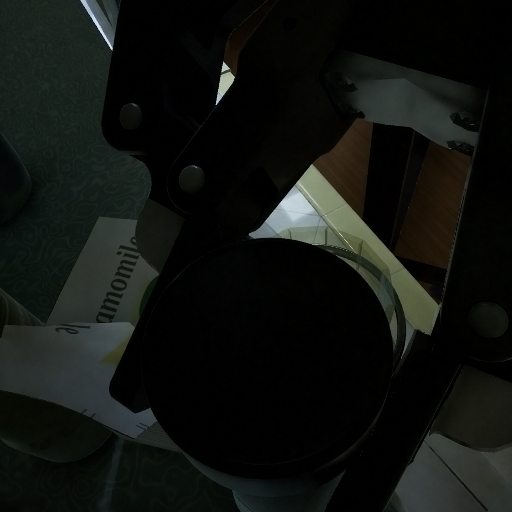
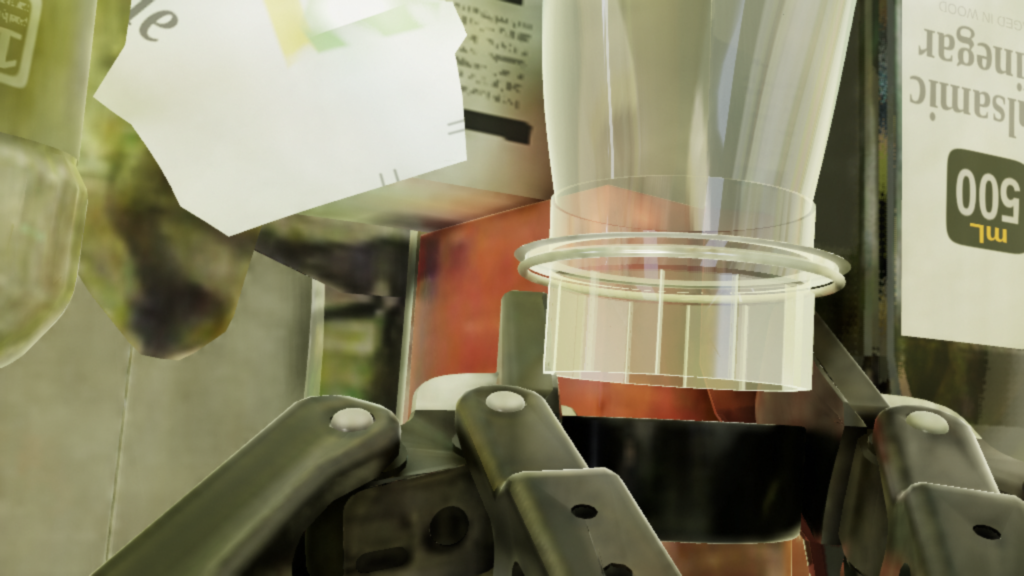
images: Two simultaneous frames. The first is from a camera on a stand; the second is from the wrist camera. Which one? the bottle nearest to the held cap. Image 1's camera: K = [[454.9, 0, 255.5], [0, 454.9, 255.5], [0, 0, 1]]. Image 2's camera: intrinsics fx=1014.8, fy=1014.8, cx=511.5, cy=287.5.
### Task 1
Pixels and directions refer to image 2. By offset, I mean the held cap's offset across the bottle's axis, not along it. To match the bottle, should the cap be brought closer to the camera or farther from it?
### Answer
Closer
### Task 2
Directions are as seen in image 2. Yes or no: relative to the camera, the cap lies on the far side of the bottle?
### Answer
Yes
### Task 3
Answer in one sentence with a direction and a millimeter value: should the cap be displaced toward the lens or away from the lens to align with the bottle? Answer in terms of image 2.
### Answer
It should be displaced 21 mm toward the lens.
